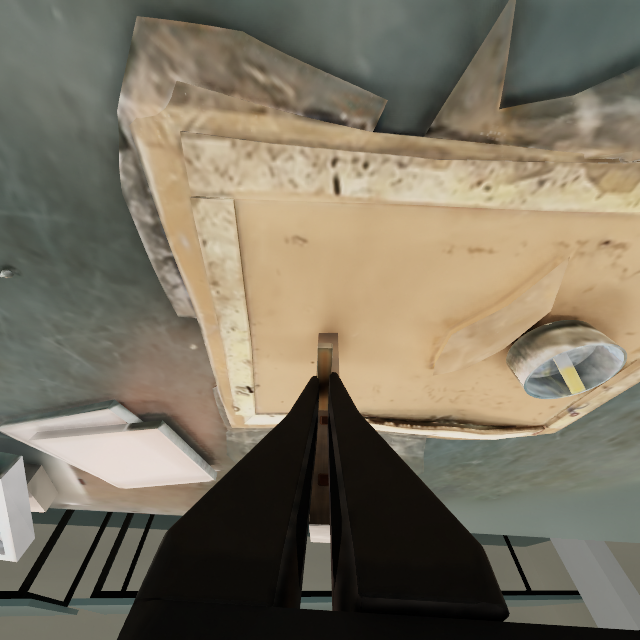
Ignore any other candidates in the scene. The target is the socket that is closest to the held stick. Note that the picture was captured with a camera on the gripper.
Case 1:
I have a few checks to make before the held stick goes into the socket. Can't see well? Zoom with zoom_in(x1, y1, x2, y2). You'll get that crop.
zoom_in(260, 360, 360, 460)
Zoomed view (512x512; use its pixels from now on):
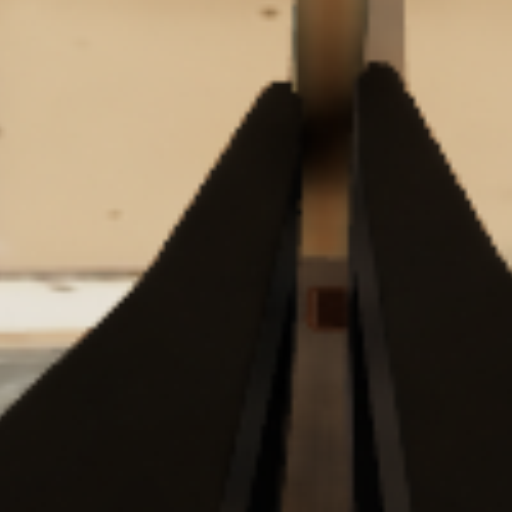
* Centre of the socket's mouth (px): [347, 308]
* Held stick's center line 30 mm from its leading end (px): [330, 44]
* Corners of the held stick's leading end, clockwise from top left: [294, 230], [354, 232], [354, 261], [293, 259]
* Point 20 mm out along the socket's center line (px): [352, 183]
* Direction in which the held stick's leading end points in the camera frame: [-0.01, 0.75, 0.66]
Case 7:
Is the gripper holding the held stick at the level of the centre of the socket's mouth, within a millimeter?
No
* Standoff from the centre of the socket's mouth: 2.7 mm
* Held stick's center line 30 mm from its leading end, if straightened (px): [326, 37]
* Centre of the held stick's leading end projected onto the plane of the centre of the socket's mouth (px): [324, 261]
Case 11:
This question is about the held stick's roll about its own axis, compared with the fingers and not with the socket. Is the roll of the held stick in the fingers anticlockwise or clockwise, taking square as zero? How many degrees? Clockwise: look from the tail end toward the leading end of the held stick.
Anticlockwise, 1 degree
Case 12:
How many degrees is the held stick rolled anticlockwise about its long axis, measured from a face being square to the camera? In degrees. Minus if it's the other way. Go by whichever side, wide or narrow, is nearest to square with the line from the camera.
+1
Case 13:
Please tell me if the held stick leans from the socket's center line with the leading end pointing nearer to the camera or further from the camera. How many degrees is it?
Further, 1 degree
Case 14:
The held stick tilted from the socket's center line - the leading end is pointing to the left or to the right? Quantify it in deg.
Left, 1 degree
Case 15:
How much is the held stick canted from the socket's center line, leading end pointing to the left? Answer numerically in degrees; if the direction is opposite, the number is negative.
+1
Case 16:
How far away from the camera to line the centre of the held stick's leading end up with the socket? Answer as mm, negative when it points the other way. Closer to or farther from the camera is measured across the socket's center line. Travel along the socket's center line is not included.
-4.7
